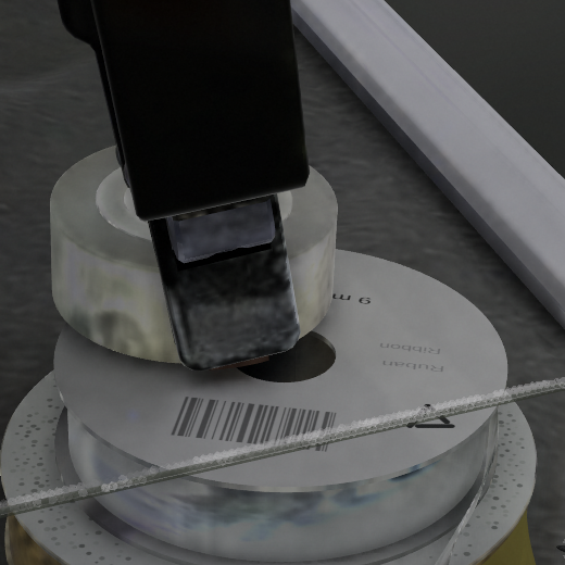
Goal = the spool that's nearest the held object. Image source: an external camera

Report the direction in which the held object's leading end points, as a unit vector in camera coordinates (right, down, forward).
[-0.07, 0.86, 0.50]

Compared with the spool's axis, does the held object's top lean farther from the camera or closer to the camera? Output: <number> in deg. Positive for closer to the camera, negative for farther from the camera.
0.3

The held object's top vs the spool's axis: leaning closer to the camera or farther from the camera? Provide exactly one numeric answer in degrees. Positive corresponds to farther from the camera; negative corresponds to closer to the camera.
-0.3

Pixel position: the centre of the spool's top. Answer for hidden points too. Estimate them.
(282, 352)

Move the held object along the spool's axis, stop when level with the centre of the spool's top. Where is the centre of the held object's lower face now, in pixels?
(194, 295)

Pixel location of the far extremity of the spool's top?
(280, 242)

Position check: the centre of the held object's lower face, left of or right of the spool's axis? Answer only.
left

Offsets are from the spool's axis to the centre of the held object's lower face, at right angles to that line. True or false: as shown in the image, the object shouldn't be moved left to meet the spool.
True

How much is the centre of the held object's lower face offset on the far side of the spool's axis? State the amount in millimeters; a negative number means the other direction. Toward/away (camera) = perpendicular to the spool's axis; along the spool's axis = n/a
20.1

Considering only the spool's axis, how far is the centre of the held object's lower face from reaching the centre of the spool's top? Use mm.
0.9 mm

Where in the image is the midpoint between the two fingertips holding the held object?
(212, 281)
